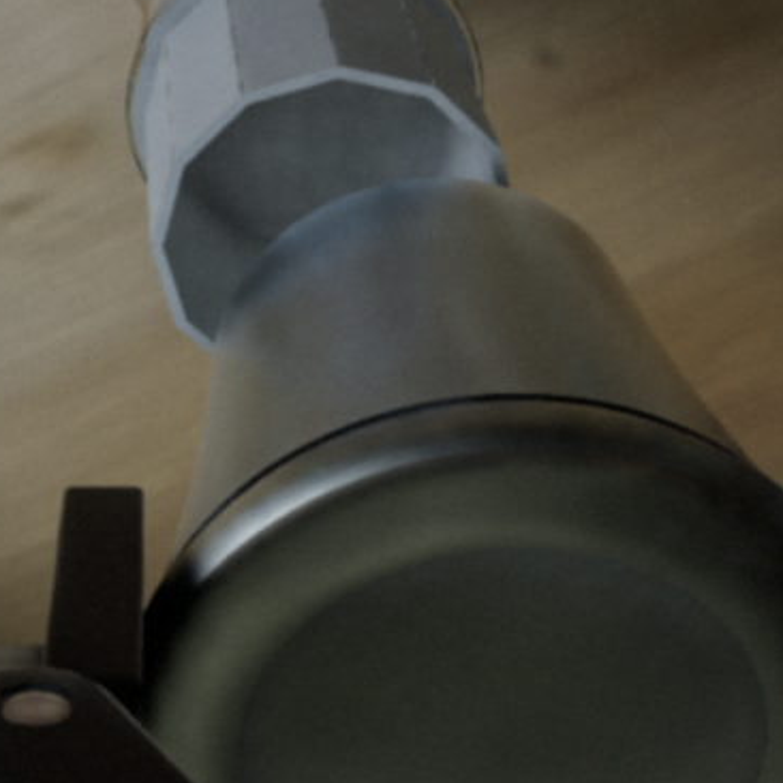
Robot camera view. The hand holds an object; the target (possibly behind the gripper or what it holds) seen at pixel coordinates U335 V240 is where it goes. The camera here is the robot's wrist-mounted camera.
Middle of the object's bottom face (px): [422, 366]
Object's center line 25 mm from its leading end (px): [447, 494]
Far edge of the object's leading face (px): [463, 528]
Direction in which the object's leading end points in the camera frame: [0.04, -0.55, 0.84]
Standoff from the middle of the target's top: 9.7 mm
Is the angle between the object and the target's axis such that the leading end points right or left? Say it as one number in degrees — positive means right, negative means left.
+3
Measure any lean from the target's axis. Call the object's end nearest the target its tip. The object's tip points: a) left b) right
b
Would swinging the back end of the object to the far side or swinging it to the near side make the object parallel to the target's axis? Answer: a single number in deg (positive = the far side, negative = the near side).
-1
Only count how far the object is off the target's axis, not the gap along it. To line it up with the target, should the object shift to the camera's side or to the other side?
the camera's side
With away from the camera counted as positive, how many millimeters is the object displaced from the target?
13.4 mm
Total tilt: 3°
